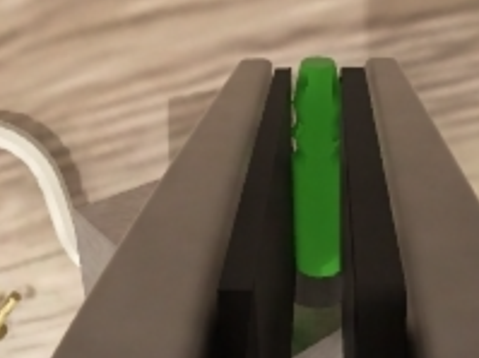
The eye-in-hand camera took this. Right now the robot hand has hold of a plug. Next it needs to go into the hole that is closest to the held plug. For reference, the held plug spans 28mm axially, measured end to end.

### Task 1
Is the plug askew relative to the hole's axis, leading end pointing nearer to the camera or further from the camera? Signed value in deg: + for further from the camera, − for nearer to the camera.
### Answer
1
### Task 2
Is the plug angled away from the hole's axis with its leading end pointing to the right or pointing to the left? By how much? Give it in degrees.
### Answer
right, 4°
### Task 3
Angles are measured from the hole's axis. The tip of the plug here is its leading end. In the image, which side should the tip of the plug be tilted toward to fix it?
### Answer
Left
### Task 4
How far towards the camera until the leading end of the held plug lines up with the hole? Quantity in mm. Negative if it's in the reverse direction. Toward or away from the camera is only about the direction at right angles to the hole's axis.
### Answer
0.1
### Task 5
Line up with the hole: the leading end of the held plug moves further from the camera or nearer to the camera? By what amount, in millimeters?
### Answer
nearer, 0.1 mm
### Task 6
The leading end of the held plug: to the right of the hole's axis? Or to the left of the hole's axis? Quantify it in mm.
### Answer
right, 0.4 mm
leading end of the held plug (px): [320, 262]
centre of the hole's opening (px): [316, 287]
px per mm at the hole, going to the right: 7.4
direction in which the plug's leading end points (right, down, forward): [-0.03, 0.87, 0.50]
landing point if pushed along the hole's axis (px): [318, 287]
